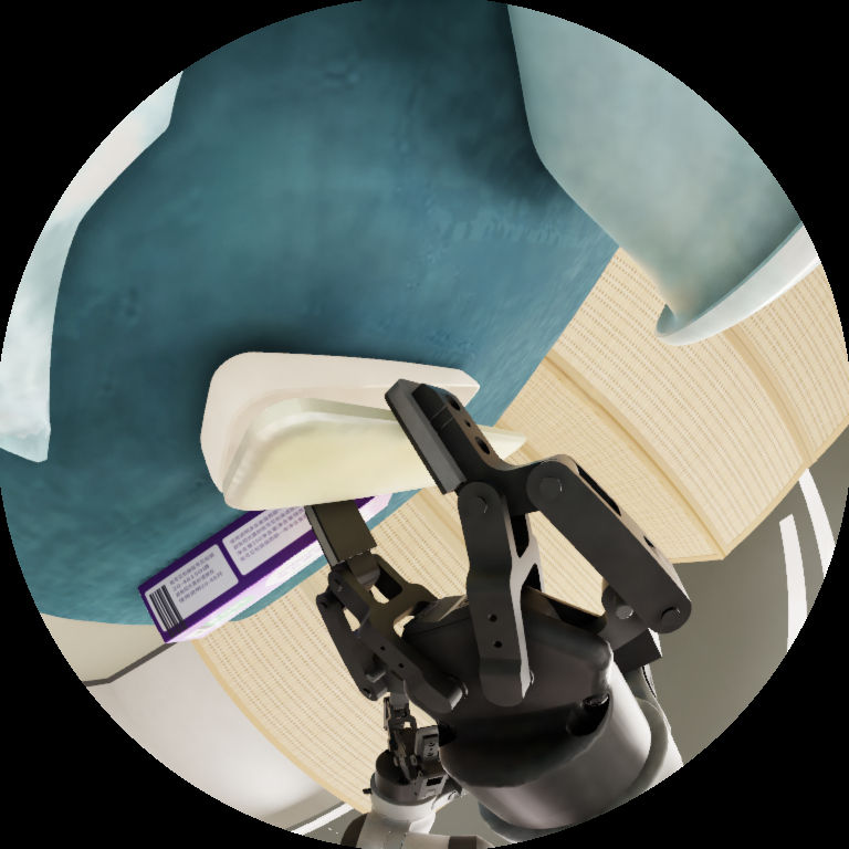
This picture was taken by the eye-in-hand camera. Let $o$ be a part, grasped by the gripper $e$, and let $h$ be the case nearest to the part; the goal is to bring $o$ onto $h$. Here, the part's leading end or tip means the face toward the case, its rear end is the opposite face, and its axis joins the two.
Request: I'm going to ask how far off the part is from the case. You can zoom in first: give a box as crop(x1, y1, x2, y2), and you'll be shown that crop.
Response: crop(50, 260, 580, 790)
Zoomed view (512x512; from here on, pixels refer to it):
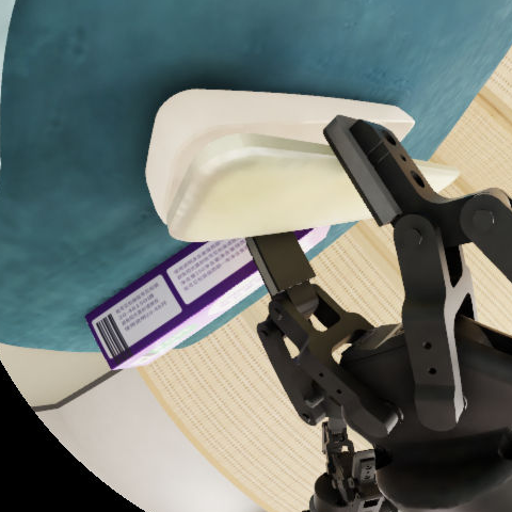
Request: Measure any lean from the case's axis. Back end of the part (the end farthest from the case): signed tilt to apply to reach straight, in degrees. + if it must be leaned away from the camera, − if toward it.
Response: 7°
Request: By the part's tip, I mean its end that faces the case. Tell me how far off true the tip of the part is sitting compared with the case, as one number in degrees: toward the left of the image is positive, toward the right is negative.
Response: -13°
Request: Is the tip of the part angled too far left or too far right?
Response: Too far right
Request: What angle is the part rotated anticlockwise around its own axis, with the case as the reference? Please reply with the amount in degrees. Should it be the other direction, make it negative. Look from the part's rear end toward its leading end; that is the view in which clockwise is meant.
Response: -3
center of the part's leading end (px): [371, 188]
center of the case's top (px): [338, 154]
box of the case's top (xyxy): [164, 119, 414, 224]
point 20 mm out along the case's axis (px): [362, 180]
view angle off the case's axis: 71°
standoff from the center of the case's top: 26.5 mm
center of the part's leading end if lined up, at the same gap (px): [371, 188]
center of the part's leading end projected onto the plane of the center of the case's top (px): [338, 153]
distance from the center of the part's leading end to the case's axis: 0.3 mm
